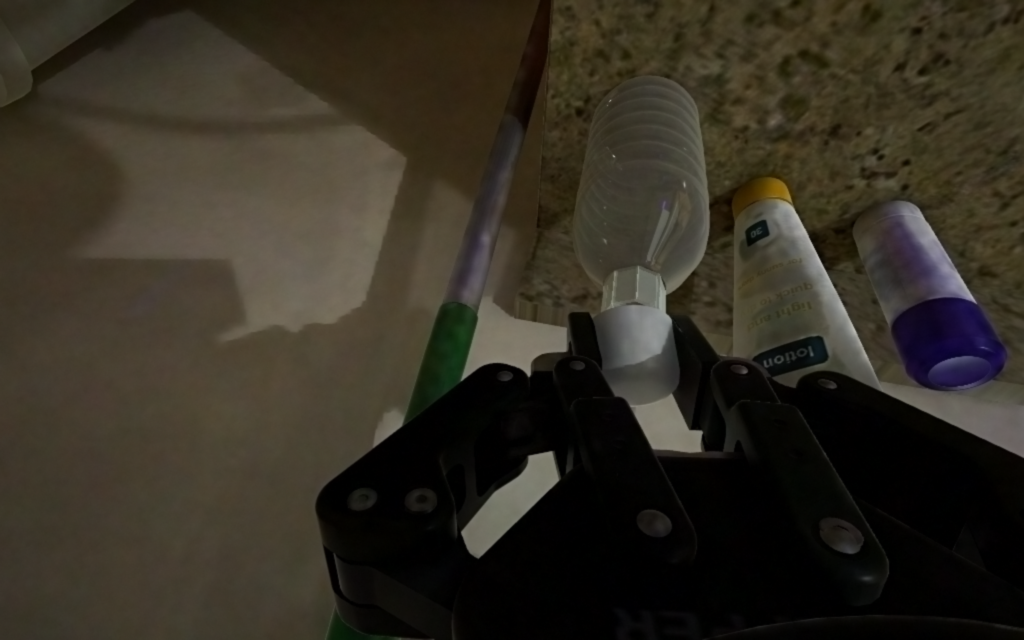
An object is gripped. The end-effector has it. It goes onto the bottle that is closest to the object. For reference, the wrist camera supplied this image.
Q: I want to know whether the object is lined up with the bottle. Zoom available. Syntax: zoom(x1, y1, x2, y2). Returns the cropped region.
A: zoom(540, 240, 750, 450)
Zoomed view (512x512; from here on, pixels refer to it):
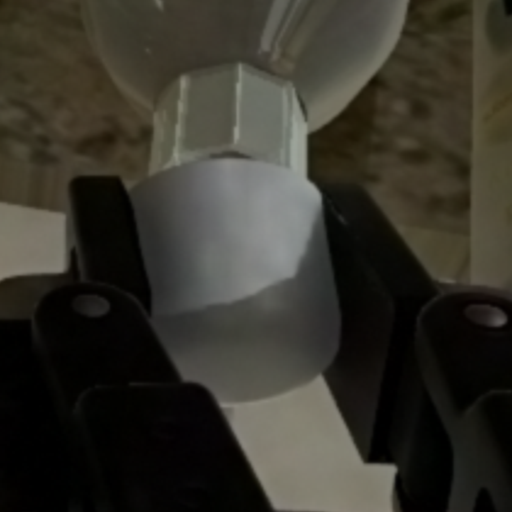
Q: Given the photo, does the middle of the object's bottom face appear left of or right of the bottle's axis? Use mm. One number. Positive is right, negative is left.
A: -1.1
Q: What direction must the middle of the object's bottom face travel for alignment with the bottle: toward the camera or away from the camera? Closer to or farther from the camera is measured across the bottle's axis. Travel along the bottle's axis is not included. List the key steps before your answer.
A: Leading end at [215, 219], bottle at [225, 199]
Gap along the axis ≈ 13.7 mm
Pushed straight on, it lands at [220, 149]
Its miss has a component of 49.2 px toward the camera
Scale that way ≈ 4.85 px/mm
Offset = 49.2 / 4.85 = 10.1 mm
Answer: Away
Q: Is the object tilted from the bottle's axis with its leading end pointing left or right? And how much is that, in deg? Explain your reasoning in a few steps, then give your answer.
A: Leading end at [215, 219]
20 mm back along its center line: [230, 349]
If it were straight, that would be at [208, 335]
The difference has a component of 23.9 px right
At about 8.17 px/mm, that's 23.9 / 8.17 = 2.9 mm
Its tail end leans asin(2.9 / 20) = 8° that way, so its leading end points left
Answer: Left, 8°
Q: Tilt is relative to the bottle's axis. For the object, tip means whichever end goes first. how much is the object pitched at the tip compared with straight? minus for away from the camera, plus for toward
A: +9°
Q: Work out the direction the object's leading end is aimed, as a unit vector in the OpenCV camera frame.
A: [0.04, -0.82, 0.58]
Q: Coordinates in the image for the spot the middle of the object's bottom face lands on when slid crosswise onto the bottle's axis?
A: [220, 268]
